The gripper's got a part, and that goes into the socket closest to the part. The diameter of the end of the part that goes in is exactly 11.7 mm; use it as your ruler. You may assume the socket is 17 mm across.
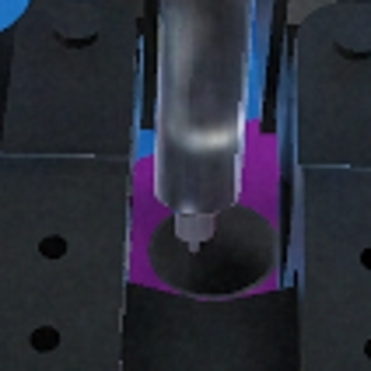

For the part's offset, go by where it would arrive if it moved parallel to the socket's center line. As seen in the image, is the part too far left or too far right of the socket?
Too far left
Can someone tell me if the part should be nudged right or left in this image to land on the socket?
It should be nudged right.
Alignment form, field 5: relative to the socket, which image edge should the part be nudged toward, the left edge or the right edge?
Right edge
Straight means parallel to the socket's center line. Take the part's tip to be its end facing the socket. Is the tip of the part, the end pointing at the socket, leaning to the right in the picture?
No
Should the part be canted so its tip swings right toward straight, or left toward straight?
Right
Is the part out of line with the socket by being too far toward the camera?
Yes
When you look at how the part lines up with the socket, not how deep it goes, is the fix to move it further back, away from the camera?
Yes
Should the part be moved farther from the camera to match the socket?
Yes
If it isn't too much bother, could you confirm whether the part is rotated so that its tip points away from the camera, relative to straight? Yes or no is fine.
No
